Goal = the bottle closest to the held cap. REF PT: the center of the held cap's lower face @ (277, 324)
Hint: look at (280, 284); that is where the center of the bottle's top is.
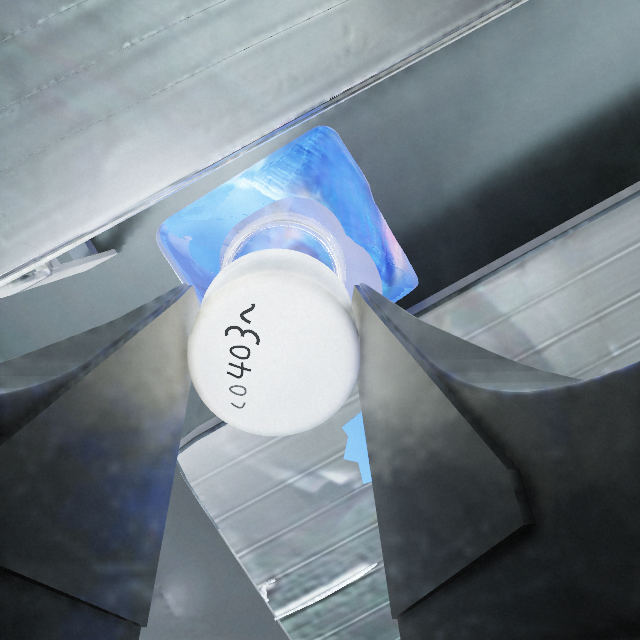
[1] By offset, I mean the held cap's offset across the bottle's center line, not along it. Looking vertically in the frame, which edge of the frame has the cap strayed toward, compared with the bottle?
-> The bottom edge
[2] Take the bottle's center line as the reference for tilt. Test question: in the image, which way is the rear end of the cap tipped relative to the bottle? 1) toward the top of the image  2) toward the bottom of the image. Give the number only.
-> 2
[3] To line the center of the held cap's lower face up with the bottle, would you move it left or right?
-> Right
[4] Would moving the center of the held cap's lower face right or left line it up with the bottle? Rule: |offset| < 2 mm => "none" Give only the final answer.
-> none
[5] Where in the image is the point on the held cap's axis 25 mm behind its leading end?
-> (274, 359)
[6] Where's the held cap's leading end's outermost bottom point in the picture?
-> (279, 394)
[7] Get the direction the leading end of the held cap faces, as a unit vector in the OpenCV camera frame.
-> [-0.05, -0.30, 0.95]
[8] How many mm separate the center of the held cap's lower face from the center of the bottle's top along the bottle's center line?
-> Hard to tell when looking along the axis: probably 0 to 16 mm. A side view would settle it.
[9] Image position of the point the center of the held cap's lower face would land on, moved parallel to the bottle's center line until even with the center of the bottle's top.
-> (278, 319)
